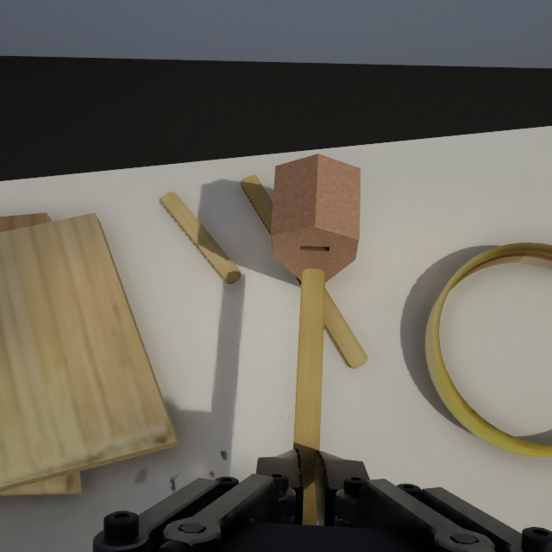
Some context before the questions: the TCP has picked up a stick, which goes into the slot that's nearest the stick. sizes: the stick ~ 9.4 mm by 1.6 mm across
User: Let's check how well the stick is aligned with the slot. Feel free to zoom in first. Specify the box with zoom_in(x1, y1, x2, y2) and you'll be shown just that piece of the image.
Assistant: zoom_in(270, 200, 400, 330)
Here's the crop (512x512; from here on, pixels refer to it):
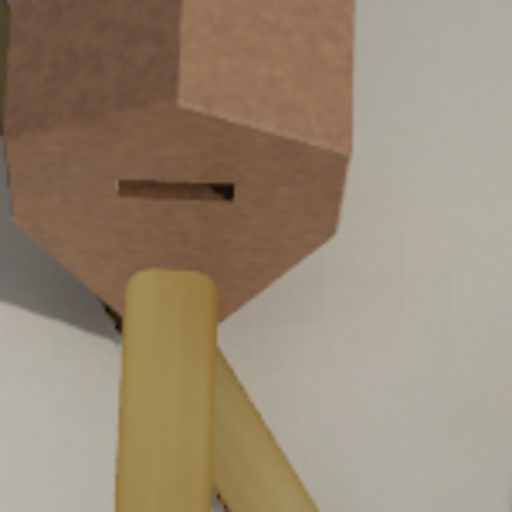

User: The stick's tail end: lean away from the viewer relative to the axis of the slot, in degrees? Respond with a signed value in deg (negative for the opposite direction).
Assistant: 0.2

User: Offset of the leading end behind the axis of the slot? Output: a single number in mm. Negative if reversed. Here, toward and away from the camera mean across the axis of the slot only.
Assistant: -5

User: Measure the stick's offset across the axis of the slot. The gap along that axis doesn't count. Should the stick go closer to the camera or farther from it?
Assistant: Farther

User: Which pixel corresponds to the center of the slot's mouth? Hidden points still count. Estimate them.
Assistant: (175, 190)

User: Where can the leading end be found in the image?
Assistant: (172, 273)

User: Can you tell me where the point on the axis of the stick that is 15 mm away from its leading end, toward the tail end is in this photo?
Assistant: (166, 413)

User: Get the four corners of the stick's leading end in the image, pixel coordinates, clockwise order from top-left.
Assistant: (128, 267), (216, 272), (215, 278), (128, 274)

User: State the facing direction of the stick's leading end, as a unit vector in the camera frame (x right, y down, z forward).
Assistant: [0.06, -0.93, 0.37]

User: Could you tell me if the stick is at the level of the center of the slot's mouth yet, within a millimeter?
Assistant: no

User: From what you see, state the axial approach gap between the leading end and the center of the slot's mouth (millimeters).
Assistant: 12

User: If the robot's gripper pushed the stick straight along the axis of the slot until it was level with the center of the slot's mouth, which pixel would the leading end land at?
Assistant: (176, 169)
